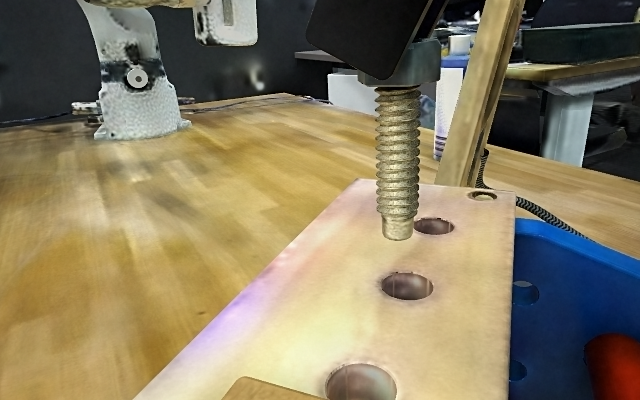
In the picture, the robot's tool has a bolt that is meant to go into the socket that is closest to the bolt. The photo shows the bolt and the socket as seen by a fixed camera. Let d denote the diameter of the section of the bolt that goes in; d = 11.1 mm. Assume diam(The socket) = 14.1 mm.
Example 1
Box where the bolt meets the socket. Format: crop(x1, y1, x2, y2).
crop(290, 60, 580, 350)
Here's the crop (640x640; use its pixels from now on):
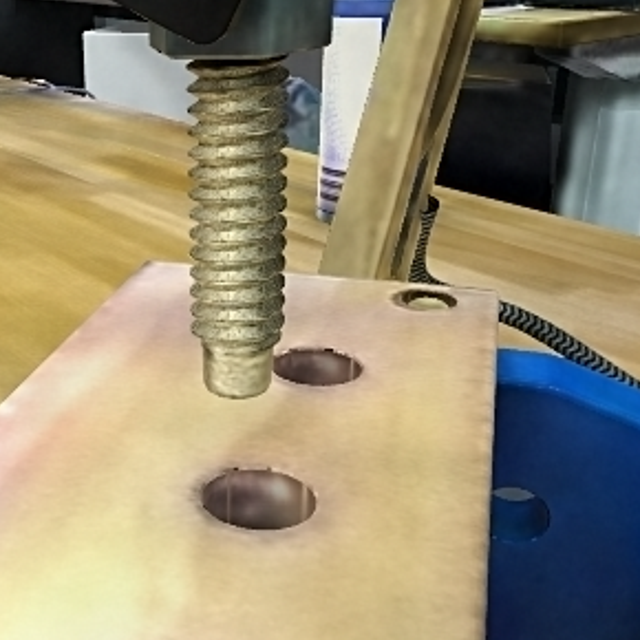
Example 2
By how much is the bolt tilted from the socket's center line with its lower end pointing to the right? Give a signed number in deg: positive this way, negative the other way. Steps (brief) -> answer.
Lower end at (237, 386)
30 mm back along its center line: (237, 151)
If it were straight, that would be at (240, 150)
The difference has a component of 2.6 px to the left
At about 8.85 px/mm, that's 2.6 / 8.85 = 0.3 mm
Its top leans asin(0.3 / 30) = 1° that way, so its lower end points to the right
=> +1
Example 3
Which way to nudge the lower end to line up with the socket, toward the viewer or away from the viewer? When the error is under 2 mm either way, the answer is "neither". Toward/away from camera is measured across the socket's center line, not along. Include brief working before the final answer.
Lower end at (237, 386), socket at (258, 496)
Gap along the axis ≈ 12.9 mm
Pushed straight in, it lands at (235, 475)
Its miss has a component of 20.0 px away from the viewer
Scale that way ≈ 4.15 px/mm
Offset = 20.0 / 4.15 = 4.8 mm
=> toward
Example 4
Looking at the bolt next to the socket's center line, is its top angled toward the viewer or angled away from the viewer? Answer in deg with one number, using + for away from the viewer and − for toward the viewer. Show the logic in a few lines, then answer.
If it were straight, the bolt would be seen about 64° from end-on
It's seen about 64° from end-on
Its top leans 64 - 64 = 0°
=> 0
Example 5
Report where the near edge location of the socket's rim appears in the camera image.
(258, 528)
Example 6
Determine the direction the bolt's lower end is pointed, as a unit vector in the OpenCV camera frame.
[0.06, 0.93, 0.37]
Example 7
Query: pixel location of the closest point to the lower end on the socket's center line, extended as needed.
(260, 404)
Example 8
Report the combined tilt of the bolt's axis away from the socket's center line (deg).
1
